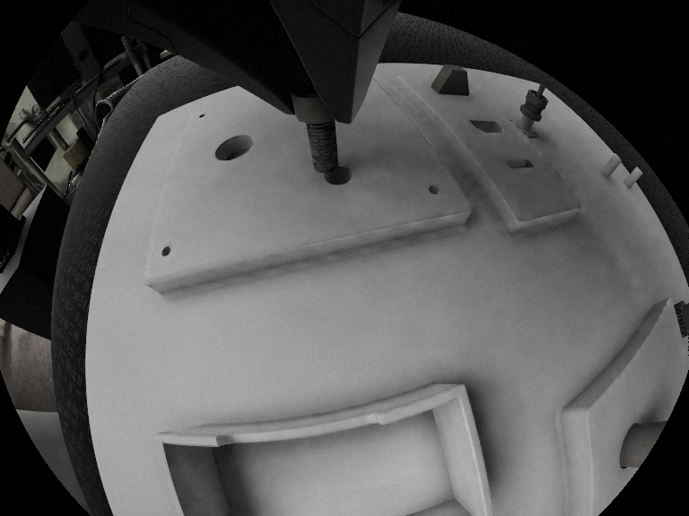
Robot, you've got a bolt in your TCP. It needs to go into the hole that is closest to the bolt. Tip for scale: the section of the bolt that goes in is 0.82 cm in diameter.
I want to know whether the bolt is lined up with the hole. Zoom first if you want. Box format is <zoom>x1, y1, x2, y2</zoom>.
<zoom>260, 60, 420, 220</zoom>
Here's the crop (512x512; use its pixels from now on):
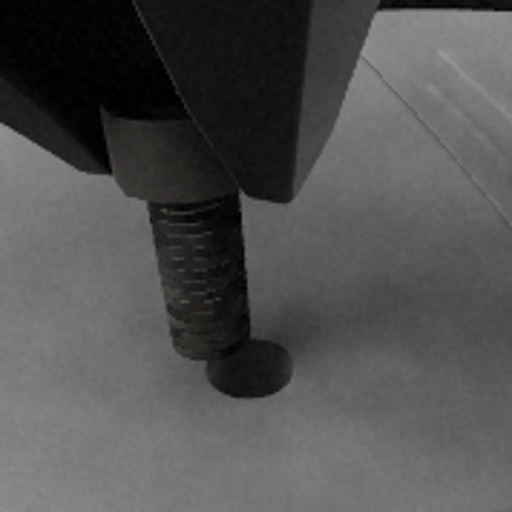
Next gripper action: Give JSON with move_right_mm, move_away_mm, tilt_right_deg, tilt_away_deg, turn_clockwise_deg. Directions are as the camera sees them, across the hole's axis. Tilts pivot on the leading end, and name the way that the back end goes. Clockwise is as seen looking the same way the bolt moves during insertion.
{"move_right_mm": 3.7, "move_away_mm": -2.6, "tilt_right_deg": 1, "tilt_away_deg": 1, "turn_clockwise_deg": 0}
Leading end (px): [211, 335]
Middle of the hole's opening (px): [250, 366]
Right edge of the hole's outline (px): [294, 363]
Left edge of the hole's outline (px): [206, 370]
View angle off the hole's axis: 46.5°
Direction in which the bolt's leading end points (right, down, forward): [0.04, 0.44, 0.89]
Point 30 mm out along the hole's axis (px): [234, 101]
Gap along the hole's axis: 2.6 mm
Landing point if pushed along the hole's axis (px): [213, 353]
